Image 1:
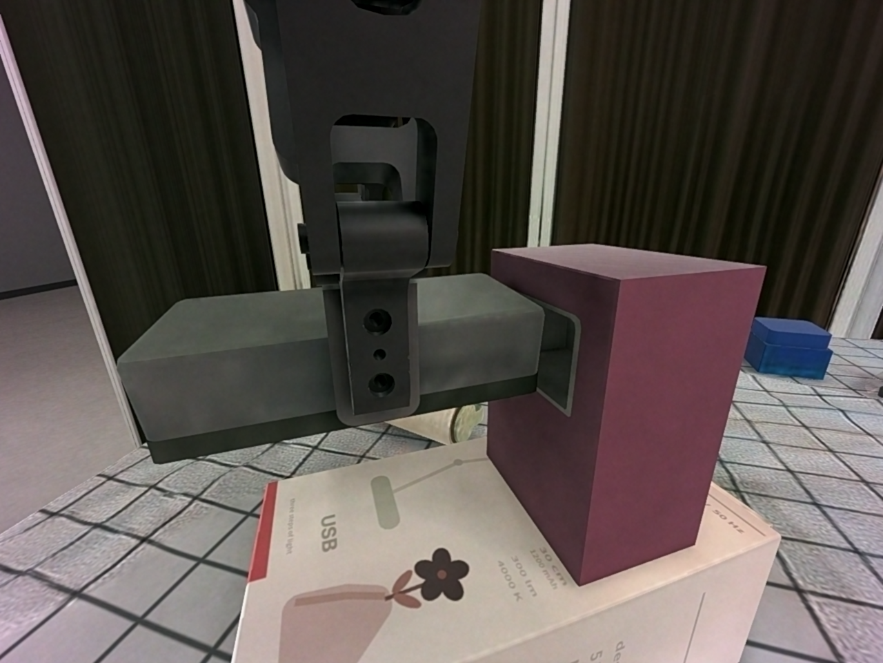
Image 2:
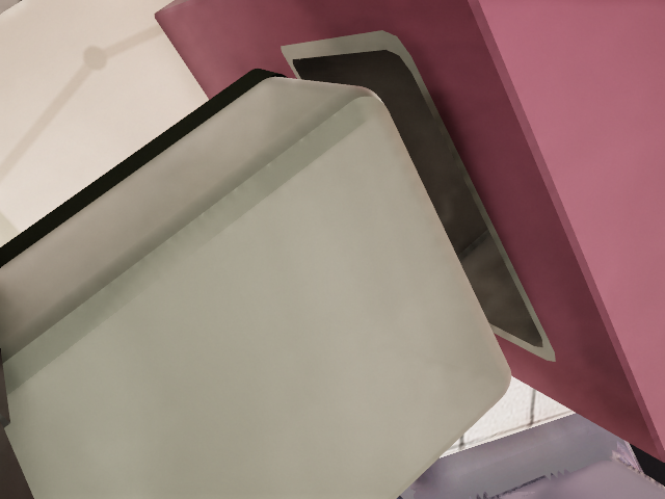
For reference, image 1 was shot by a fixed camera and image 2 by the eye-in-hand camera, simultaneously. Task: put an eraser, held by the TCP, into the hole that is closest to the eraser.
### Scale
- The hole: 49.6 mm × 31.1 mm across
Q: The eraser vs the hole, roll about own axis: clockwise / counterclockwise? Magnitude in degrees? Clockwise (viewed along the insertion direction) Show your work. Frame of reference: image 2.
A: Across its leading end, its midline runs from (314, 69) to (453, 335)
Matched to the hole, that would run from (307, 68) to (461, 340)
So it's rolled about 5° clockwise
So: Clockwise, 5 degrees

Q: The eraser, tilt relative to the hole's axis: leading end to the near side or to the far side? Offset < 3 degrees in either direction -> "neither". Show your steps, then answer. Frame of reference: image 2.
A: Leading end at (393, 220)
50 mm back along its center line: (81, 477)
If it were straight, that would be at (83, 481)
The difference has a component of 1.2 px to the far side
At about 2.3 px/mm, that's 1.2 / 2.3 = 0.5 mm
Its back end leans asin(0.5 / 50) = 1° that way, so its leading end points to the near side
So: neither

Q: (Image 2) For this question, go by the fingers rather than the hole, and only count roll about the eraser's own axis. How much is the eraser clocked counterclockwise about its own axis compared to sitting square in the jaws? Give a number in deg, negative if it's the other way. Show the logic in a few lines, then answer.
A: Across its leading end, its midline runs from (314, 69) to (453, 335)
Square in the fingers, that would run from (311, 68) to (456, 337)
So it's rolled about 2° clockwise
So: -2

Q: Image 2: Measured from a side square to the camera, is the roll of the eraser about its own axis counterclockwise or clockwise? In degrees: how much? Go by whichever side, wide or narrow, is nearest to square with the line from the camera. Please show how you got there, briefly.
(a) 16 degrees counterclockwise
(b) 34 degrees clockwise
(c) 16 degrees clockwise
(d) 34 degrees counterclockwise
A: Across its leading end, its midline runs from (314, 69) to (453, 335)
Square to the camera, that would run from (283, 88) to (504, 355)
So it's rolled about 34° clockwise
So: b

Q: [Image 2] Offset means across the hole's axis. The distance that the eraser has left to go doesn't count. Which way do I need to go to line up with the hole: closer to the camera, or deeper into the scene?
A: Deeper into the scene.
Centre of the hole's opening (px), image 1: (530, 342)
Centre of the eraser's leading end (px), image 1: (510, 326)
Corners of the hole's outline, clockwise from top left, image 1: (502, 288), (576, 320), (567, 411), (499, 357)
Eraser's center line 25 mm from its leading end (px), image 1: (446, 334)
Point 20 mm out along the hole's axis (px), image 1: (481, 349)
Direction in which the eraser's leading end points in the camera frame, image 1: [0.95, -0.13, 0.28]
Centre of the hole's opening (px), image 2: (415, 201)
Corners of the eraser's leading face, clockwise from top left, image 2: (264, 61), (383, 79), (522, 379), (399, 301)
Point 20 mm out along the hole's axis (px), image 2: (313, 287)
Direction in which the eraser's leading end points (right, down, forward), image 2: [0.76, -0.62, 0.22]
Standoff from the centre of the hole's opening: 7.1 mm
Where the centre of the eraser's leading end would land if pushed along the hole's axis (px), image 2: (430, 189)
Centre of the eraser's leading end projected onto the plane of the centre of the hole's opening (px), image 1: (526, 324)

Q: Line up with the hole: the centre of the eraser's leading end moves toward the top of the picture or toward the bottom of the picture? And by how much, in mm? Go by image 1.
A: Down, 7.0 mm

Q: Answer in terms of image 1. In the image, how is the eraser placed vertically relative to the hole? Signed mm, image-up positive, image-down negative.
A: +7.0 mm
